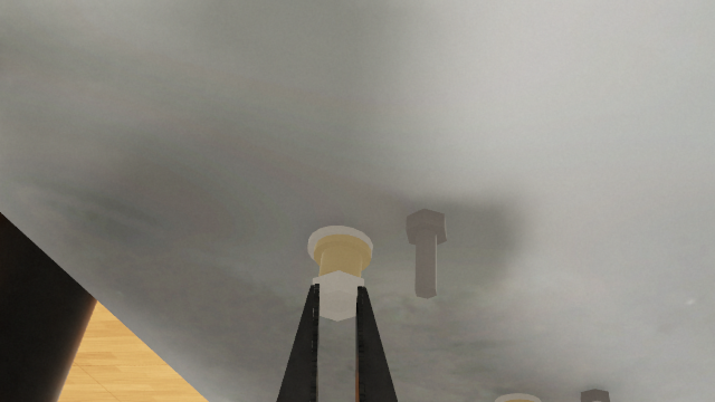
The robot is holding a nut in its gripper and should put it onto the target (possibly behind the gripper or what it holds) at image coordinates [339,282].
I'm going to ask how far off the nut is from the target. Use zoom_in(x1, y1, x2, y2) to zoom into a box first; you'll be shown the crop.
zoom_in(280, 210, 400, 330)
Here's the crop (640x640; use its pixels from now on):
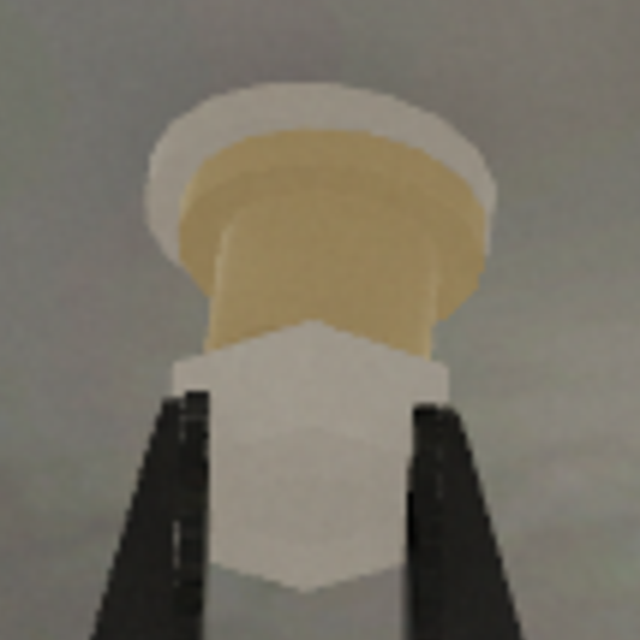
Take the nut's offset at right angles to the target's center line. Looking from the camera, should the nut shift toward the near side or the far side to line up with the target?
Far side
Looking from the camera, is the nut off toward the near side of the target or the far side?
Near side
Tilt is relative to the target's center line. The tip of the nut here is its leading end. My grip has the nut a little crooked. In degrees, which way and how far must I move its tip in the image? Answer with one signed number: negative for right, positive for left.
-5.2°
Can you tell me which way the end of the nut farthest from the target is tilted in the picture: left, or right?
Right
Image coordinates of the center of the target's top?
[314, 386]
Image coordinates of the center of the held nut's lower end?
[309, 407]
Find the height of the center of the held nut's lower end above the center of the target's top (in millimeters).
4.4 mm
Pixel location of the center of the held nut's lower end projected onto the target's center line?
[304, 471]
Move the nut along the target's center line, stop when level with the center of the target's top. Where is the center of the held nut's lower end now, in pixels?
[319, 321]
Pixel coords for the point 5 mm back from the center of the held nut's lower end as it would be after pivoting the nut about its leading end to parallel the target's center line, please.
[297, 511]
